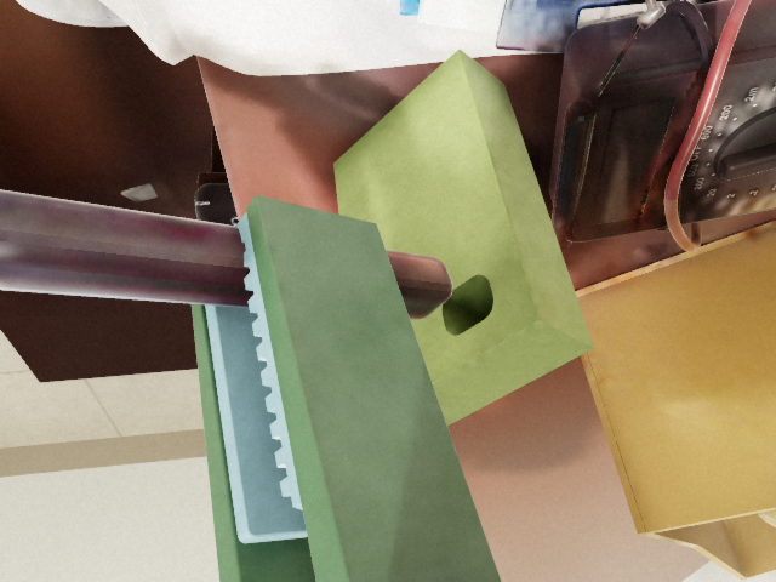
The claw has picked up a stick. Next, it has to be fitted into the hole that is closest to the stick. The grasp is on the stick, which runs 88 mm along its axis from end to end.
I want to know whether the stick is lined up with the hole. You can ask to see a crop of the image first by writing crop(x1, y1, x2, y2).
crop(360, 220, 540, 400)
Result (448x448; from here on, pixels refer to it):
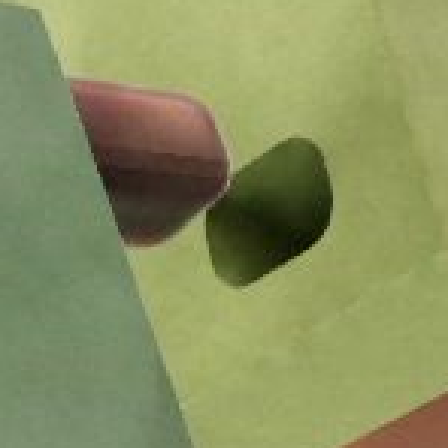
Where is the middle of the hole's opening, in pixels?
[266, 212]
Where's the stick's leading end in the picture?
[190, 174]
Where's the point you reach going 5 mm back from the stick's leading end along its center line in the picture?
[145, 169]
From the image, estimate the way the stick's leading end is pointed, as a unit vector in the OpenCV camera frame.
[0.76, 0.08, 0.65]
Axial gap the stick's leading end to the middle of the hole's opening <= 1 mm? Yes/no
no
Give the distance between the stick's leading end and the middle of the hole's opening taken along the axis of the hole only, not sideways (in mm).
11.7
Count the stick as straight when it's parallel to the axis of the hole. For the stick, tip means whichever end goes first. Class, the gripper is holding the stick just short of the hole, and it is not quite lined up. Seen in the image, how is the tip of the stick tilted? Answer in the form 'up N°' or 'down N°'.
up 14°
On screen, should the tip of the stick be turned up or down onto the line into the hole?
down
